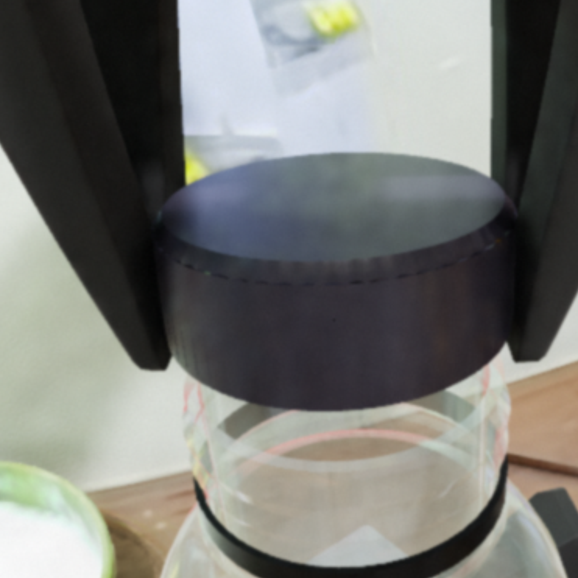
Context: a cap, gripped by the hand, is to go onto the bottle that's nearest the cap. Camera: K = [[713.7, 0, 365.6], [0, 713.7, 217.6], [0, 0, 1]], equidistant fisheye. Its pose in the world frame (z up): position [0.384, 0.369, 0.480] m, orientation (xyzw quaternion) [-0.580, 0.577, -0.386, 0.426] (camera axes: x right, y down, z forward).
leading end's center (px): [338, 313]
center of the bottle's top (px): [343, 368]
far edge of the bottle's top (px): [338, 298]
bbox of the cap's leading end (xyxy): [167, 248, 512, 411]
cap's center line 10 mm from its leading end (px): [334, 229]
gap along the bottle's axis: 6.2 mm
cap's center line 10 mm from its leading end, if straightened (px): [333, 230]
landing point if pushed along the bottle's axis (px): [342, 360]

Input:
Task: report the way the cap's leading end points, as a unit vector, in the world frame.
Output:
[-0.01, 0.01, -1.00]

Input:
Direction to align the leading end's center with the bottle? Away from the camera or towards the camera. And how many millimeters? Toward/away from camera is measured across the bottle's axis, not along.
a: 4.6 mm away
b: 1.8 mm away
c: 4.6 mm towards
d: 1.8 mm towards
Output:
d

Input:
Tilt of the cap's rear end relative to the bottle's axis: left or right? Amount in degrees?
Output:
right, 1°

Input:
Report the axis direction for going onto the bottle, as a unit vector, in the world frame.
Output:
[0.00, 0.00, -1.00]

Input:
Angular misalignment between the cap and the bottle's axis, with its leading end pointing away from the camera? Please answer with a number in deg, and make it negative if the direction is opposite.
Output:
0

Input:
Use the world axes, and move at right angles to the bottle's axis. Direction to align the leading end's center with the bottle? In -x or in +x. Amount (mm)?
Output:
-x, 1.8 mm

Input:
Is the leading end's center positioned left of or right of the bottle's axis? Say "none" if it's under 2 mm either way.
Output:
none
